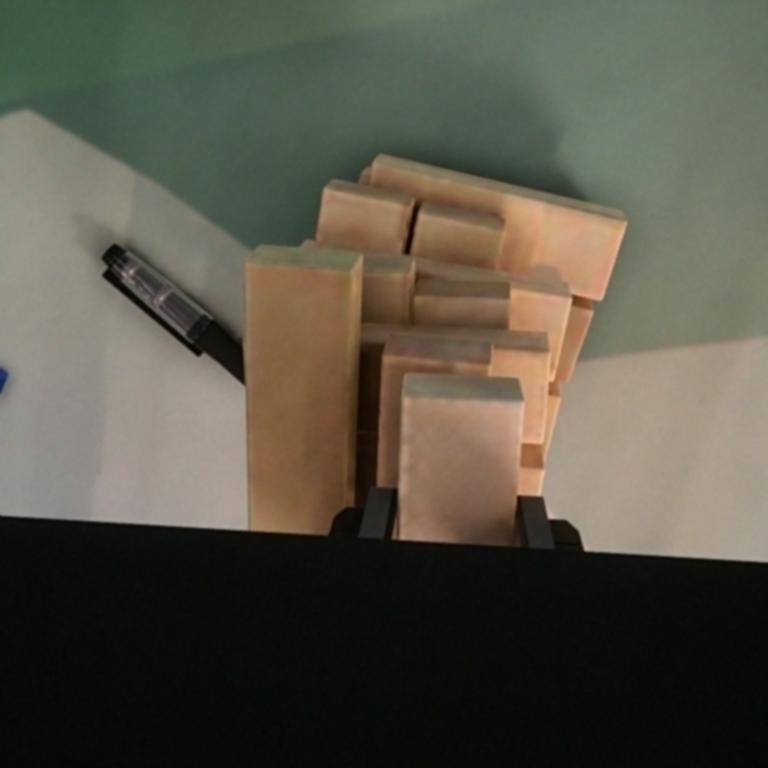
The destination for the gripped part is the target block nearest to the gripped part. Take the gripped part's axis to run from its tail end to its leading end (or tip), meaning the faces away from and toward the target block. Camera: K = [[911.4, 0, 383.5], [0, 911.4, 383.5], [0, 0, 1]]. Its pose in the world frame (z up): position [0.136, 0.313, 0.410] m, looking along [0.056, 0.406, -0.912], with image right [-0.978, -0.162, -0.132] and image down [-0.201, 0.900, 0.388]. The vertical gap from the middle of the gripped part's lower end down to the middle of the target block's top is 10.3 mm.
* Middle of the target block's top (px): (427, 504)
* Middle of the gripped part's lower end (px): (453, 529)
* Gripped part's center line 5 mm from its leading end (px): (453, 540)
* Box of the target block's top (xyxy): [369, 353, 493, 638]
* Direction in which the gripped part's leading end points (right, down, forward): [0.07, -0.33, 0.94]
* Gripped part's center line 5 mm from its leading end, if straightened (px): (451, 541)
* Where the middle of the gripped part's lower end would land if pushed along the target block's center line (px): (456, 506)
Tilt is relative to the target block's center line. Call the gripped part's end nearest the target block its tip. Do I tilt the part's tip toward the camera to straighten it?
Yes.
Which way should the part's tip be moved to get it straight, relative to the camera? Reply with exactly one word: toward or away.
toward
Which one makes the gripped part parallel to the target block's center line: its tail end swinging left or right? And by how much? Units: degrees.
Left, 3 degrees
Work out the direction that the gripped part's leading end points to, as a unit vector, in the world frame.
[0.05, 0.07, -1.00]
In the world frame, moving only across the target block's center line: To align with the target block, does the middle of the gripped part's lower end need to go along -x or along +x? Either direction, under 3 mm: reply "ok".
+x
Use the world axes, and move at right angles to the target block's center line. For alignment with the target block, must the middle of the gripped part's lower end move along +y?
Yes
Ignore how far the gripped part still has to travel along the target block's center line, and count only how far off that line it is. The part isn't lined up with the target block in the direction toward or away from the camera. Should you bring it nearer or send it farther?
Farther
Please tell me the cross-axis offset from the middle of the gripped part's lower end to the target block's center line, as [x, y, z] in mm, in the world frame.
[6.8, 1.1, 0.0]
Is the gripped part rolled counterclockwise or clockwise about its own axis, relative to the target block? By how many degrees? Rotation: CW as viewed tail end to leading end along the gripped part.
Counterclockwise, 1 degree
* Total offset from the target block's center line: 6.9 mm
